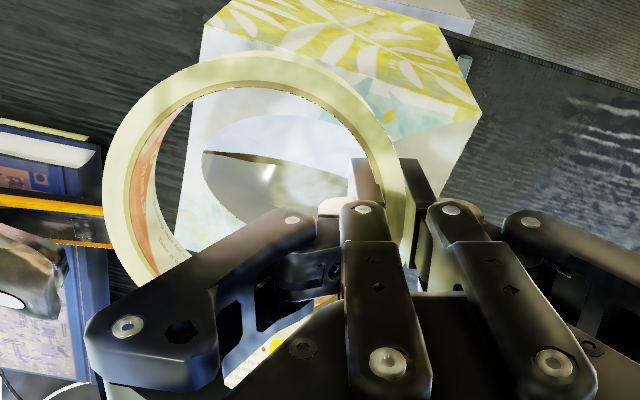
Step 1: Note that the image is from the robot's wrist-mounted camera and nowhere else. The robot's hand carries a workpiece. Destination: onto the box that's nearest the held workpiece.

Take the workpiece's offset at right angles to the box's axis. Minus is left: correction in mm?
17 mm

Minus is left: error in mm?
-17 mm

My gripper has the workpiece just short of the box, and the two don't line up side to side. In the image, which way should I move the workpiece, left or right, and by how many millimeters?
Right, 17 mm

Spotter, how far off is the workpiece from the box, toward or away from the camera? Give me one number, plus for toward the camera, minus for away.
+20 mm

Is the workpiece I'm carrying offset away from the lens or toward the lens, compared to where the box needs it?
It's offset toward the lens.

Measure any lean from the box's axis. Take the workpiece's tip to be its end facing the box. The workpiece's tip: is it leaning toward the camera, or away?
away

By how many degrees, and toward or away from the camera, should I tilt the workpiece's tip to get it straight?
15 degrees, toward the camera.
